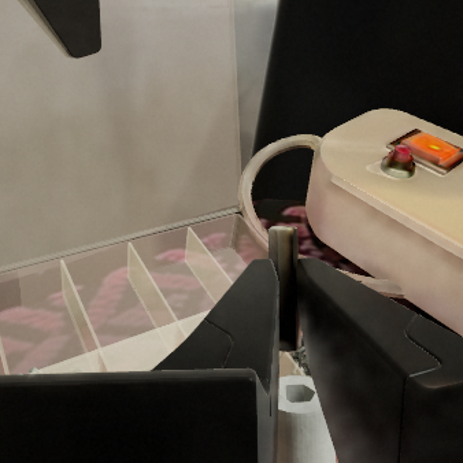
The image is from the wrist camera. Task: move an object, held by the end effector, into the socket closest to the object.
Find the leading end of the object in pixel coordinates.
x=286, y=347

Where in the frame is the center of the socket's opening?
x=297, y=393

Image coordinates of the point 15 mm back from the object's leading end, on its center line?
x=284, y=278

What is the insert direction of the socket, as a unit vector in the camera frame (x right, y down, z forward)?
[0.04, 1.00, 0.09]

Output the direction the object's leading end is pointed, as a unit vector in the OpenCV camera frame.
[0.04, 1.00, 0.00]

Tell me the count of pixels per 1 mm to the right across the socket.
4.6

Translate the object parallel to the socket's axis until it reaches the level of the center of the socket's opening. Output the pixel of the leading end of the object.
x=288, y=396

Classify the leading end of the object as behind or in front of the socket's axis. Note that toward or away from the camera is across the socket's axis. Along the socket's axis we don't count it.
in front

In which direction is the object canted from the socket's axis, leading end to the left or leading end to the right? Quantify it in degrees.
0 deg

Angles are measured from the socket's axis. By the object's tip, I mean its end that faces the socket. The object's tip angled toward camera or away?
toward

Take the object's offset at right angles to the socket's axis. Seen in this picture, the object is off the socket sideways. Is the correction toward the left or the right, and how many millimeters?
Toward the right, 2.0 mm

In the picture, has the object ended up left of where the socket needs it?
Yes
